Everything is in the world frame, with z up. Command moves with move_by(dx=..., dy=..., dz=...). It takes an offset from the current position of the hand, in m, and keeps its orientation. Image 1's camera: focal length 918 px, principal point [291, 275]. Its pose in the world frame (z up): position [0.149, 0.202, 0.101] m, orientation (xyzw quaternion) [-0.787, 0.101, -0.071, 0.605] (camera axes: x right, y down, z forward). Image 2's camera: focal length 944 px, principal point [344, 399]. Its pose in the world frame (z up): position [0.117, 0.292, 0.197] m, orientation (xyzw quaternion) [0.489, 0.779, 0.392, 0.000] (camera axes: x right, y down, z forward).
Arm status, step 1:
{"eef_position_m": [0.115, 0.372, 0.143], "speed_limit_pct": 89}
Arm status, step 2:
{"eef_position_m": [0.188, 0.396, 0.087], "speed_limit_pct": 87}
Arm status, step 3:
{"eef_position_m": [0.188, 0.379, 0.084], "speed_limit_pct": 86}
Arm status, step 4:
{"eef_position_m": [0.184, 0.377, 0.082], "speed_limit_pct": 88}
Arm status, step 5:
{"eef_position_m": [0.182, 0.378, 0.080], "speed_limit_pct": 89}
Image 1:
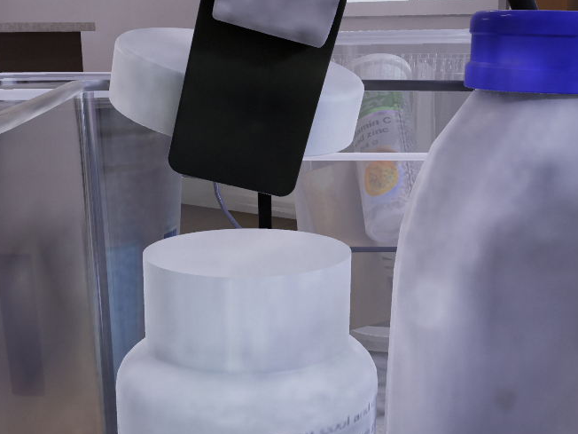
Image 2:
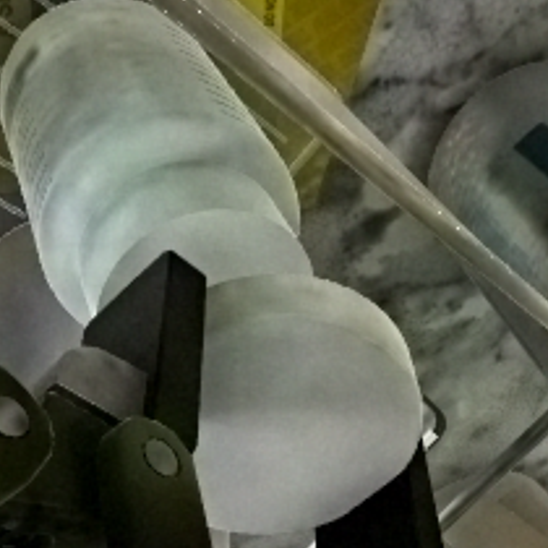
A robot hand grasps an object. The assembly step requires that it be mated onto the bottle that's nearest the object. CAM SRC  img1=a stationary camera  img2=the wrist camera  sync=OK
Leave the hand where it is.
move_by(dx=0.000, dy=0.000, dz=0.000)
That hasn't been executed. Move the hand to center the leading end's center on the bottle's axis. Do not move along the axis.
move_by(dx=0.002, dy=-0.002, dz=0.000)
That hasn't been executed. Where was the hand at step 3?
[0.188, 0.379, 0.084]
